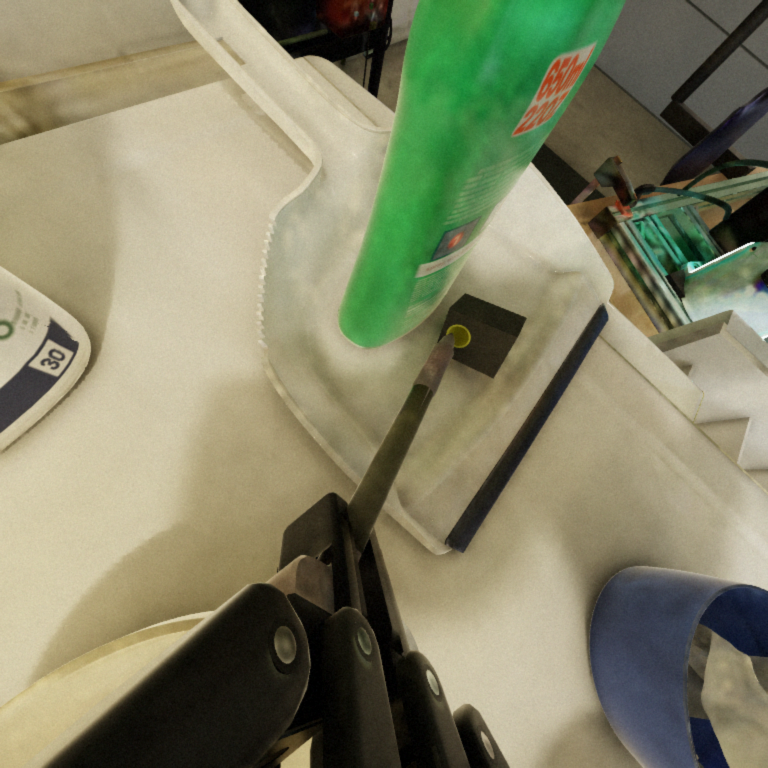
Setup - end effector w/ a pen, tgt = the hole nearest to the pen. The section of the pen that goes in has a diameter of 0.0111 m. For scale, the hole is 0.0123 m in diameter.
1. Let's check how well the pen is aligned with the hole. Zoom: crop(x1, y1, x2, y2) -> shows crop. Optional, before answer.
crop(380, 280, 480, 380)
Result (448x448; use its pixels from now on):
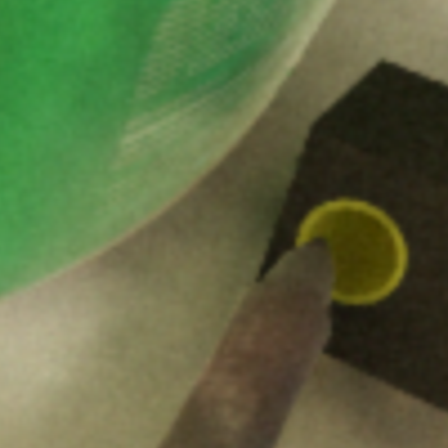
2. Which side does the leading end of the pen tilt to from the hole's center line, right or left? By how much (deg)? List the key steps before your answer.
Leading end at (319, 245)
30 mm back along its center line: (245, 393)
If it were straight, that would be at (219, 357)
The difference has a component of 28.6 px right
At about 9.03 px/mm, that's 28.6 / 9.03 = 3.2 mm
Its back end leans asin(3.2 / 30) = 6° that way, so its leading end points left
Final answer: 6 deg left
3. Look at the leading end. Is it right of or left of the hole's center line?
left
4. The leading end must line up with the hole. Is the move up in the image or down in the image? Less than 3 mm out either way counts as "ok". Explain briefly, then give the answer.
Leading end at (319, 245), hole at (350, 252)
Gap along the axis ≈ 8.7 mm
Pushed straight in, it lands at (343, 218)
Its miss has a component of 32.2 px up in the image
Scale that way ≈ 7.16 px/mm
Offset = 32.2 / 7.16 = 4.5 mm
Final answer: down
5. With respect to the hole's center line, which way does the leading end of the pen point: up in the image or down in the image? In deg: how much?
7 deg up
